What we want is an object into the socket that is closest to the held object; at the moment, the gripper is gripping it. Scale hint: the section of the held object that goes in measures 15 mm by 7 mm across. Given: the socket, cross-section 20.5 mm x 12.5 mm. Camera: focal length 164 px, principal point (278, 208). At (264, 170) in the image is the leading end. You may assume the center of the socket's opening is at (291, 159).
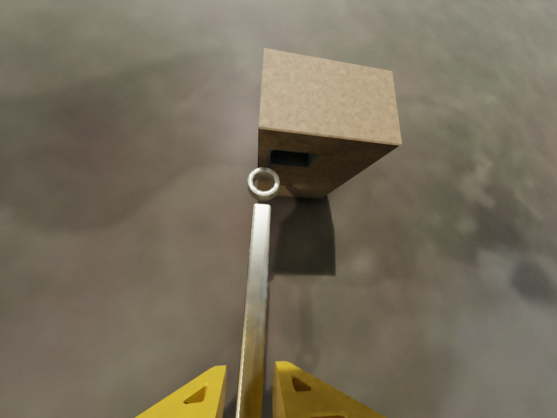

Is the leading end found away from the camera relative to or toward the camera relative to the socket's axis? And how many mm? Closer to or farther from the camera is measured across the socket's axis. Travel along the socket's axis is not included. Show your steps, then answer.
Leading end at (264, 170), socket at (291, 159)
Gap along the axis ≈ 5.6 mm
Pushed straight in, it lands at (265, 159)
Its miss has a component of 1.6 px away from the camera
Scale that way ≈ 1.04 px/mm
Offset = 1.6 / 1.04 = 1.5 mm
Final answer: 1.5 mm away
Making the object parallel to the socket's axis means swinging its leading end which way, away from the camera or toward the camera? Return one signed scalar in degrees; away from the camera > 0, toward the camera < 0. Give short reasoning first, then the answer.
If it were straight, the object would be seen about 65° from end-on
It's seen about 59° from end-on
Its rear end leans 65 - 59 = 6° toward the camera, so its leading end points away from the camera
Final answer: -6
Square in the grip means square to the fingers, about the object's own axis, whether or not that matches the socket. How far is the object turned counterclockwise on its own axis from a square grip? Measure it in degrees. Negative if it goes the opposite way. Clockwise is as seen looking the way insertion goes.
1
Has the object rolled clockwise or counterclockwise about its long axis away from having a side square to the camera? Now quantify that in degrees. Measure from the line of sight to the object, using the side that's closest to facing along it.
1° clockwise
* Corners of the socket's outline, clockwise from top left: (271, 149), (316, 154), (308, 167), (269, 163)
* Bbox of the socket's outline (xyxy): [269, 149, 316, 167]
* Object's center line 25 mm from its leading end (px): (261, 220)
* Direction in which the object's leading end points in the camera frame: [0.03, -0.95, 0.32]
